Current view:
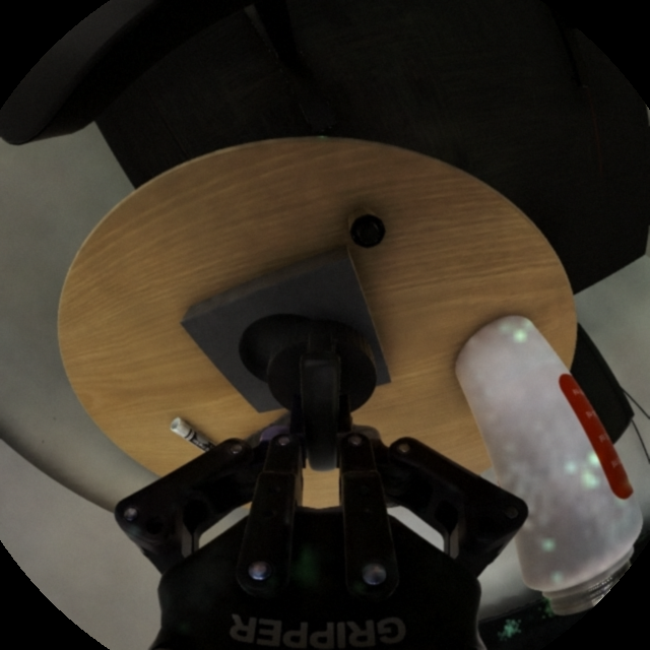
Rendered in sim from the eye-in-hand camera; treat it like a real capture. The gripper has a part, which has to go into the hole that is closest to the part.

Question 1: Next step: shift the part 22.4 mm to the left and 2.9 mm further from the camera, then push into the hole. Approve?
No. Swing the part's back end 8° further from the camera, pivoting on its leading end. Then make that move, and guide it straight in.
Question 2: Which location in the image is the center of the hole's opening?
(289, 356)
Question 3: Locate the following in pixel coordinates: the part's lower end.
(321, 363)
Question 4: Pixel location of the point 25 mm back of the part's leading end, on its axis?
(321, 388)
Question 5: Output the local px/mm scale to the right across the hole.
1.4
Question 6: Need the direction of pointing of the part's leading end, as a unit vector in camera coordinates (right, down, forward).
[-0.01, -0.50, 0.86]
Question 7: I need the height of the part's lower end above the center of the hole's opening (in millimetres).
7.7 mm
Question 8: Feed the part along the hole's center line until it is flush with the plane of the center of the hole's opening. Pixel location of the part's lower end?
(321, 355)
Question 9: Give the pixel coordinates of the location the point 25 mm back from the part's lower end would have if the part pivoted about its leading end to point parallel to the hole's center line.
(321, 392)
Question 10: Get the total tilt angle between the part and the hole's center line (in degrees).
8°
